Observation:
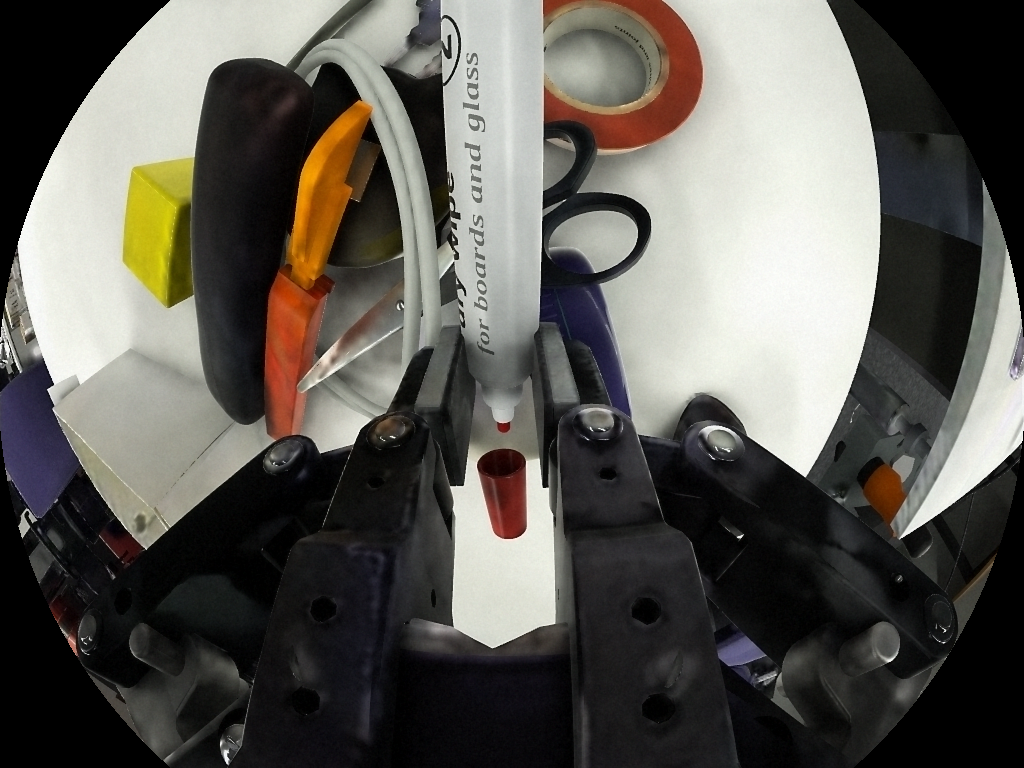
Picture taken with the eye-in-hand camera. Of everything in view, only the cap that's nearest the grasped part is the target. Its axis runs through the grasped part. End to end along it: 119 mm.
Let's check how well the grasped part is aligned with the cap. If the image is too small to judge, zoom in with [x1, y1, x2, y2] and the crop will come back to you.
[380, 290, 580, 490]
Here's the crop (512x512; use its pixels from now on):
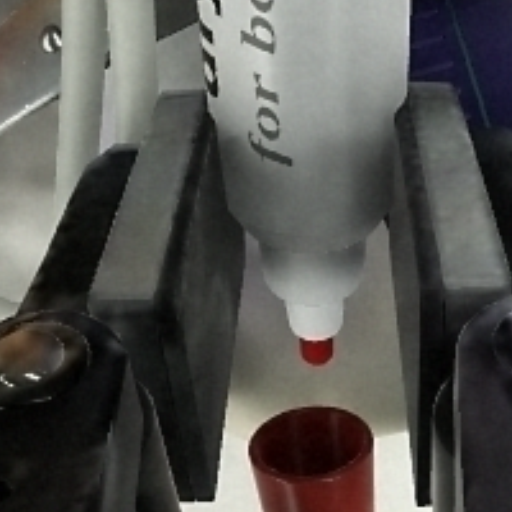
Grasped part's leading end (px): [317, 359]
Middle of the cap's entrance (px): [310, 440]
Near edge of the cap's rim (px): [314, 474]
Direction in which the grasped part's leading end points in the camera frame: [0.01, 0.77, 0.64]
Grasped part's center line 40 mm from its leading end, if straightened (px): [281, 28]
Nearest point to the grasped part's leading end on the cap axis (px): [304, 394]
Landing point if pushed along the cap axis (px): [322, 403]

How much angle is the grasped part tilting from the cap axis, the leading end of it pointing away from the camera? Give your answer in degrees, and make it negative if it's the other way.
15

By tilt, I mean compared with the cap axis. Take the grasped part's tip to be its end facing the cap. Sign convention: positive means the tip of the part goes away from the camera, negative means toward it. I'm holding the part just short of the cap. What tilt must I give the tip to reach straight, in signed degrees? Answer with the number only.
-15

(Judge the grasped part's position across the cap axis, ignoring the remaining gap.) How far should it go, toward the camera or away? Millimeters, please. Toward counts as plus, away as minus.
+7.3 mm

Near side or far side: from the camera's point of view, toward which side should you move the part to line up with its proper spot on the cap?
Near side

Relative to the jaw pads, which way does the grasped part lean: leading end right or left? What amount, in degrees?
Left, 2°

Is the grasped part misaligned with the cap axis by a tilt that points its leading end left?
Yes
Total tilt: 15°
